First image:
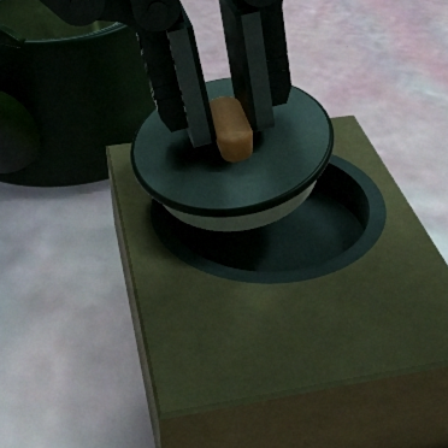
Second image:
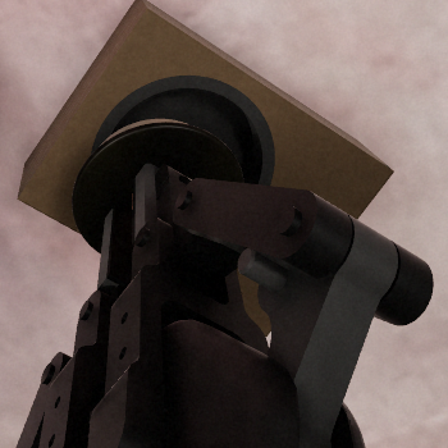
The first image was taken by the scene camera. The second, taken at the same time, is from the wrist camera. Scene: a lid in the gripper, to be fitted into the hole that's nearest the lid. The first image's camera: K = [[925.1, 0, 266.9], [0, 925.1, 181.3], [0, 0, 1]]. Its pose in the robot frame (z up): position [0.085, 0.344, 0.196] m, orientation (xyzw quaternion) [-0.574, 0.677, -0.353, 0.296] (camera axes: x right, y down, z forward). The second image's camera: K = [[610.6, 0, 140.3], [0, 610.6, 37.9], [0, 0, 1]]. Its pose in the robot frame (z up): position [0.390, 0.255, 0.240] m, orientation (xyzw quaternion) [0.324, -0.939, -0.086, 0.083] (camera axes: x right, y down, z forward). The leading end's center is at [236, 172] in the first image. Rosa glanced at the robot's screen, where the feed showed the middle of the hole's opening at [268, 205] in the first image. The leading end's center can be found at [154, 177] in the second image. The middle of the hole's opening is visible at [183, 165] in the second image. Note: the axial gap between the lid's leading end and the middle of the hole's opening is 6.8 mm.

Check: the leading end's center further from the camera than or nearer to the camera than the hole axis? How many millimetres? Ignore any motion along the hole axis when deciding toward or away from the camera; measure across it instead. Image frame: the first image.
7.4 mm further
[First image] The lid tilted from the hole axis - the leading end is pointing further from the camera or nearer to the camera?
Further
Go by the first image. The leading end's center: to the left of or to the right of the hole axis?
Left
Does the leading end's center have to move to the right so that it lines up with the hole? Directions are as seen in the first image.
Yes
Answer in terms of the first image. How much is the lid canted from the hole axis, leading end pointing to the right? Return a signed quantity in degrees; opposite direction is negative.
5.9
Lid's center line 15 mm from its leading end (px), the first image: [230, 134]
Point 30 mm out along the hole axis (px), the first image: [269, 118]
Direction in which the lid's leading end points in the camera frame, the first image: [0.09, 0.72, 0.69]
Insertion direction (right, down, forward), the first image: [-0.01, 0.82, 0.58]
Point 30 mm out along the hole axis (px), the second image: [199, 204]
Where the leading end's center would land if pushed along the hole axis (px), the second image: [151, 169]
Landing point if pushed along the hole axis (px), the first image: [237, 191]
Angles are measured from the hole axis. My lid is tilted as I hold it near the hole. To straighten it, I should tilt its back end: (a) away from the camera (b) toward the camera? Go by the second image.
b
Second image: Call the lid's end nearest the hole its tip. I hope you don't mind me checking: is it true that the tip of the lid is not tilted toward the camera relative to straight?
No
